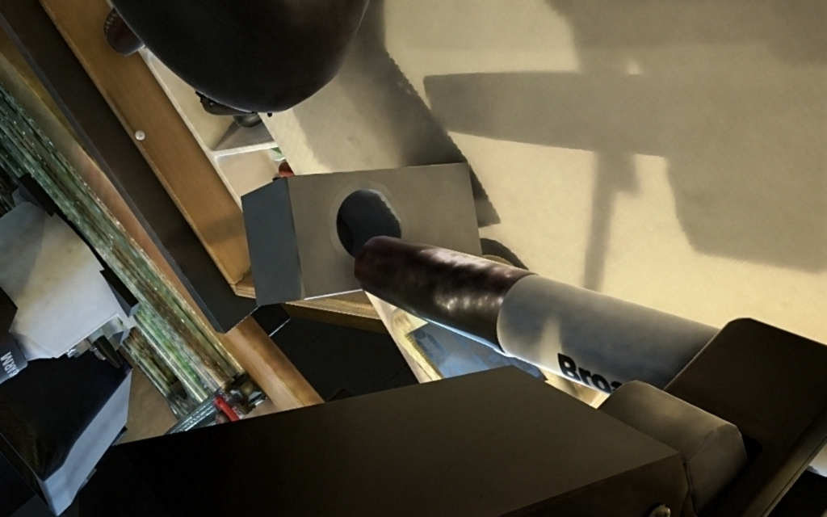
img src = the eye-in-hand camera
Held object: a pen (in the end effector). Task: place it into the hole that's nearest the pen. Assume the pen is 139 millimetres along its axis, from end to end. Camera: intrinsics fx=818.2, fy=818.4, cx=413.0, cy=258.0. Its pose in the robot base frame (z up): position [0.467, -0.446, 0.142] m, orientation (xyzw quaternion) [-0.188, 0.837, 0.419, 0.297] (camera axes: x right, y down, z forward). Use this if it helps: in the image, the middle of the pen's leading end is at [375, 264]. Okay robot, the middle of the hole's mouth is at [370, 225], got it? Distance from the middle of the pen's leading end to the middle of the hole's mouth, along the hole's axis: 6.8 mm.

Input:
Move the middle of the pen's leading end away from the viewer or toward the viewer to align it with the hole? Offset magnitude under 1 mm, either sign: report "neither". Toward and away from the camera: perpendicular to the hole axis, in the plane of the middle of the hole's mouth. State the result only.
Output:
away
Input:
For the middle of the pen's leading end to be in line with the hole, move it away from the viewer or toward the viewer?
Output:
away
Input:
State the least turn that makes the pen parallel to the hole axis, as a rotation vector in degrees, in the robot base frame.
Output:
[2, -1, 20]
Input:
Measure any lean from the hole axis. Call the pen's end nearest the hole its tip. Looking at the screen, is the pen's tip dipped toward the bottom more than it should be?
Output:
No
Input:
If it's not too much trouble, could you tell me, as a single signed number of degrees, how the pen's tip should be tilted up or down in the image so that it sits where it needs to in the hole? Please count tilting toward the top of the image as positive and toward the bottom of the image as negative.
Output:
-19°
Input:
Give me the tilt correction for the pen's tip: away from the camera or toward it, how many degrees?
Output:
Away from the camera, 7°
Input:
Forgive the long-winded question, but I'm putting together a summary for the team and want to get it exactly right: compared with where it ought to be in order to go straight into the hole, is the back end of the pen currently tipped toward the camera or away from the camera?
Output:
Away
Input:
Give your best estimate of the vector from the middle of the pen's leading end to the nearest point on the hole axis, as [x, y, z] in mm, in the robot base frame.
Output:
[5.7, -4.6, -8.6]
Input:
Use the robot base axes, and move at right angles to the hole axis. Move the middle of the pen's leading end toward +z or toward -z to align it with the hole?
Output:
-z
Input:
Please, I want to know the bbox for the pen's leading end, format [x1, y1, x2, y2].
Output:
[352, 235, 398, 293]
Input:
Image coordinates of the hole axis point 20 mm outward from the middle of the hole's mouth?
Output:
[408, 215]
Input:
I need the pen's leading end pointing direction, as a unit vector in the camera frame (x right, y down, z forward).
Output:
[-0.66, -0.21, 0.73]
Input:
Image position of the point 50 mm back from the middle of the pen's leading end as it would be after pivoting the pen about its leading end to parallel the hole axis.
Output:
[491, 242]
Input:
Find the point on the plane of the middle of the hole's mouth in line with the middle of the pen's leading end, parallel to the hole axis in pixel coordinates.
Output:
[363, 266]
